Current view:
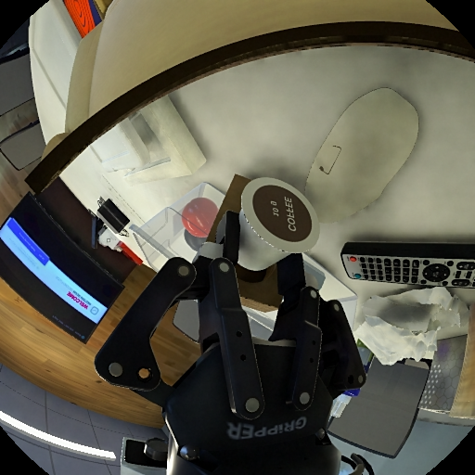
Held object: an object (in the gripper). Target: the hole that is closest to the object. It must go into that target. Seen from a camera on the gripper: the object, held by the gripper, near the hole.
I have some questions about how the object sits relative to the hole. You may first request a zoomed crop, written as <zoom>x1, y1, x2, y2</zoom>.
<zoom>190, 200, 310, 320</zoom>
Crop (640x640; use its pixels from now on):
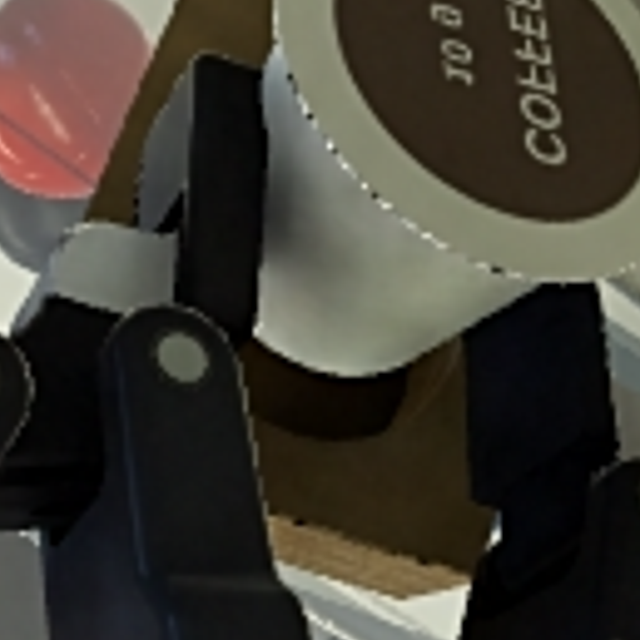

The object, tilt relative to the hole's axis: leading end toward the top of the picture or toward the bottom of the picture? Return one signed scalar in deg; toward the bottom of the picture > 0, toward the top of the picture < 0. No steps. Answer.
6.1

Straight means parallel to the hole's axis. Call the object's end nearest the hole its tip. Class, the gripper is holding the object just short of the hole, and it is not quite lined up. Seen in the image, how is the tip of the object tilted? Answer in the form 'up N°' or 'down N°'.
down 6.1°

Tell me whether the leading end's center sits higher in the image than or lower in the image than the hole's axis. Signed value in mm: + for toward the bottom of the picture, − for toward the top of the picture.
-0.7

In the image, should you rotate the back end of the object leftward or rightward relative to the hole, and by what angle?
Leftward, 9.7°

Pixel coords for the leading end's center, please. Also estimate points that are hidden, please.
(330, 249)

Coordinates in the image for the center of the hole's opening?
(330, 302)

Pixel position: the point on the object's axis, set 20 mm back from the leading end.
(397, 175)

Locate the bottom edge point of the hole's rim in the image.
(333, 440)

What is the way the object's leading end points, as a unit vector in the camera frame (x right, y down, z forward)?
[-0.35, 0.48, 0.81]

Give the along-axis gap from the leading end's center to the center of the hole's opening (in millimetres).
19.3

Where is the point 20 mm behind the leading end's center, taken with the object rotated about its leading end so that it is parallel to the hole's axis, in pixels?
(372, 187)

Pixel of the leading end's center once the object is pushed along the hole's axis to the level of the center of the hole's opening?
(298, 295)
